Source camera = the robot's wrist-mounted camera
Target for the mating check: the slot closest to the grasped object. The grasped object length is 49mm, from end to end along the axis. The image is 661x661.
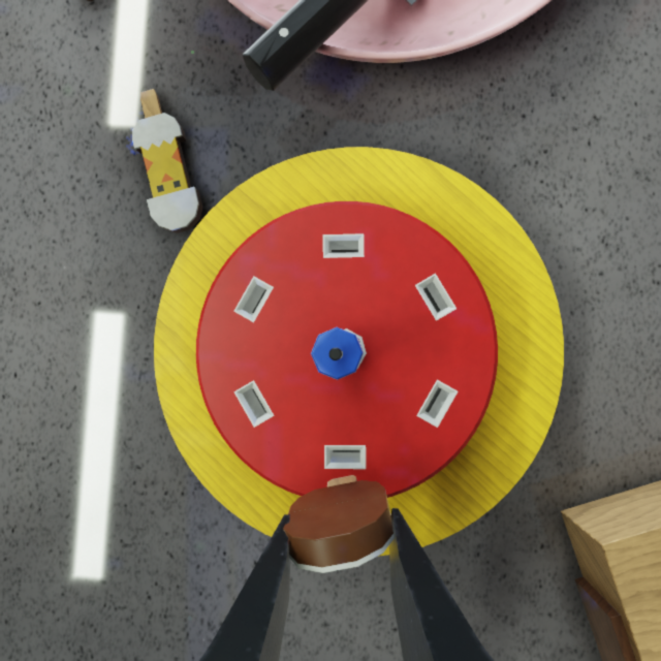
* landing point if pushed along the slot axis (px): (344, 470)

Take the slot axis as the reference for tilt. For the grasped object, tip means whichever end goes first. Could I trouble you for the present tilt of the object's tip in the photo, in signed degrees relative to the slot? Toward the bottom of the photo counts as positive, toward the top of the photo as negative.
-5°

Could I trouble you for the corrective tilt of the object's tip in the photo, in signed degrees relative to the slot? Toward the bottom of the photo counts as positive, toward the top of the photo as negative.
+5°
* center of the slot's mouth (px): (345, 457)

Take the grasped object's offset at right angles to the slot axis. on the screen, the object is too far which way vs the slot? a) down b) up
a

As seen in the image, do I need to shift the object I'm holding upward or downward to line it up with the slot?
upward

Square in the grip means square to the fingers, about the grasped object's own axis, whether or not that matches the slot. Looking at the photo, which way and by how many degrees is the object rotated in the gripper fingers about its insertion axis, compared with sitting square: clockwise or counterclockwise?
counterclockwise, 13°

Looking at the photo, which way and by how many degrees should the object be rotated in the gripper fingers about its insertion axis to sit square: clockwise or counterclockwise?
clockwise, 13°

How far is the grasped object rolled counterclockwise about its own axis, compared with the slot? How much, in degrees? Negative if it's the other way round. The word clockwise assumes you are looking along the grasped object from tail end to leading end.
+12

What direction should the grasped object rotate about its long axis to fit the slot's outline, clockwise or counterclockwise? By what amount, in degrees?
clockwise, 12°
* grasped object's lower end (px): (343, 479)
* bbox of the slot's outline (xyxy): [327, 448, 362, 465]
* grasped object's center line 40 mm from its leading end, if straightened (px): (337, 521)
